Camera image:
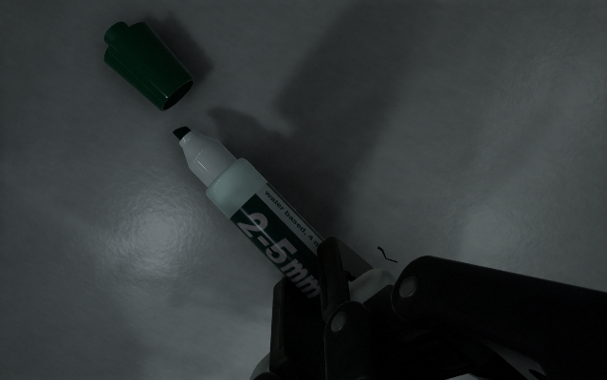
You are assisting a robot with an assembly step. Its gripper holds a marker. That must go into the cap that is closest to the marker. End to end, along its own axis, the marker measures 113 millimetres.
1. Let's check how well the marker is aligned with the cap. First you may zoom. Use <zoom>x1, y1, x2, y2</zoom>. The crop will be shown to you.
<zoom>90, 20, 290, 220</zoom>
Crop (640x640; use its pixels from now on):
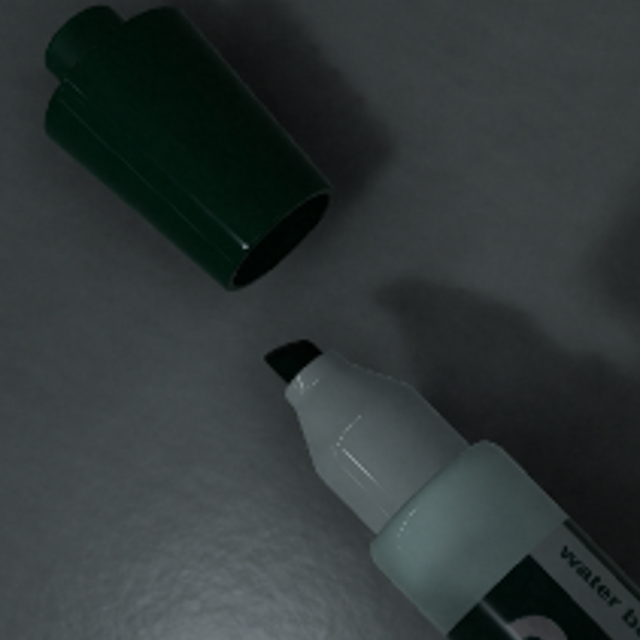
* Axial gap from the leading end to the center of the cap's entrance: 7.6 mm
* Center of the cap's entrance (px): (281, 240)
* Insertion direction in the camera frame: [-0.70, -0.71, -0.12]
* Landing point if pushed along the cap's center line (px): (218, 290)
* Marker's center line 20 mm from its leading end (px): (411, 487)
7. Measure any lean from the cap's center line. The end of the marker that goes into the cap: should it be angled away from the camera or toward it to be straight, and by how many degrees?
Toward the camera, 5.0°
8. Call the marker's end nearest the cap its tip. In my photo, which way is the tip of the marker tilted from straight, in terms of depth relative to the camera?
Away from the camera
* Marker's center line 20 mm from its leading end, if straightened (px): (415, 485)
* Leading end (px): (273, 345)
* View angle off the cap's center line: 77.8 deg
